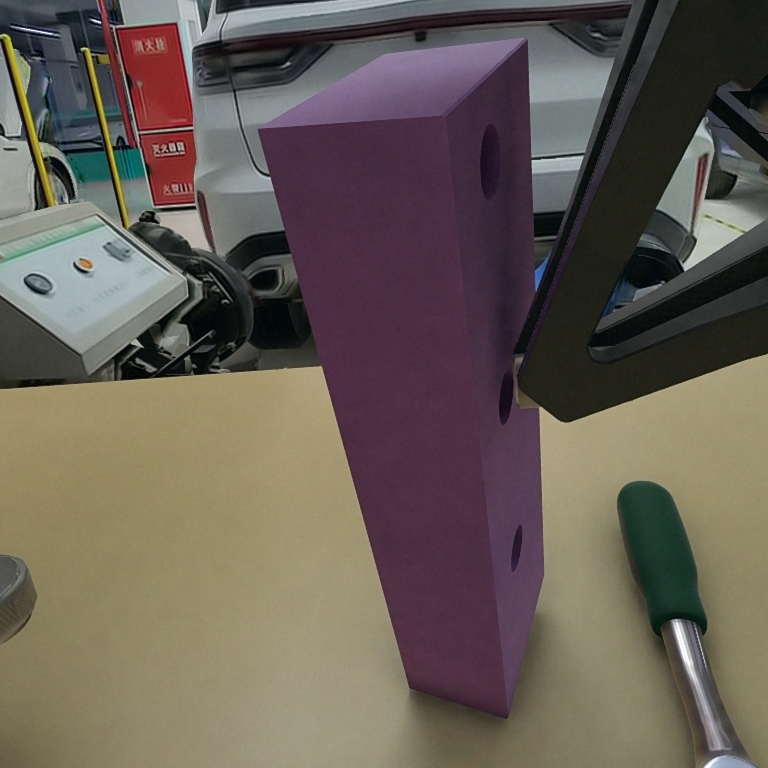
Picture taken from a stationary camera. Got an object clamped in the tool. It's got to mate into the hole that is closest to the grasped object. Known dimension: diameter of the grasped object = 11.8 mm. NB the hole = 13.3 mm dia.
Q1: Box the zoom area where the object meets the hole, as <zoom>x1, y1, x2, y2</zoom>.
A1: <zoom>430, 280, 620, 470</zoom>
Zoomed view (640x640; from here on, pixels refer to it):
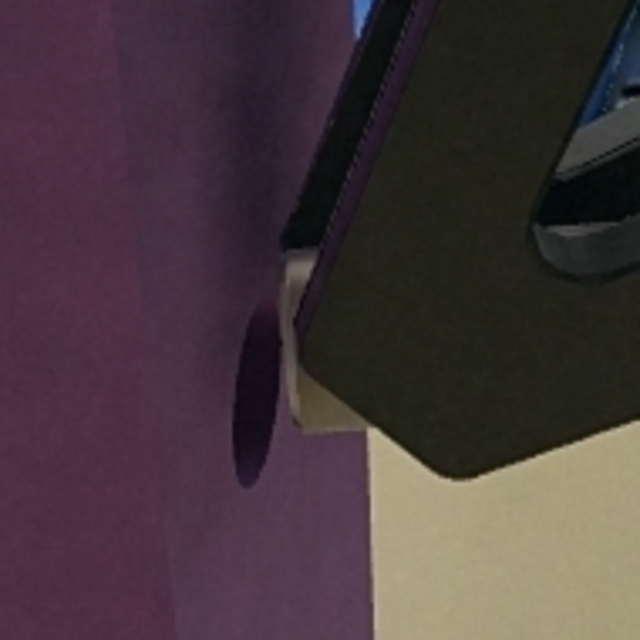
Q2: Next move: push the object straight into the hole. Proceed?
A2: No. Swing the object's rear end 10 degrees down in the image and 10 degrees closer to the camera, pivoting on its leading end. Shift the object 3.5 mm down in the image and 6.8 mm farther from the camera. Then slide it straight in.
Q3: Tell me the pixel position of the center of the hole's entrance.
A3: [257, 392]
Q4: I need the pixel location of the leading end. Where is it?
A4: [287, 342]
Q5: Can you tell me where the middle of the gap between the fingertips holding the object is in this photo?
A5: [359, 353]
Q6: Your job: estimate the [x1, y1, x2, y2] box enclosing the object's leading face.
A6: [279, 251, 295, 433]
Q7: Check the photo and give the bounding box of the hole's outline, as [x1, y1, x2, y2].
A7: [232, 295, 281, 489]
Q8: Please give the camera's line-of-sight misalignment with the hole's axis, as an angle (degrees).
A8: 77 degrees
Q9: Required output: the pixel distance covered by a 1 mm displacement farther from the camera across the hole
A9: 3.3
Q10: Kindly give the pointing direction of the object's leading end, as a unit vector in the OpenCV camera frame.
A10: [-0.97, 0.08, 0.24]
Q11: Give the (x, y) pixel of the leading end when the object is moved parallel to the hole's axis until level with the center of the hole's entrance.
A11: [240, 337]
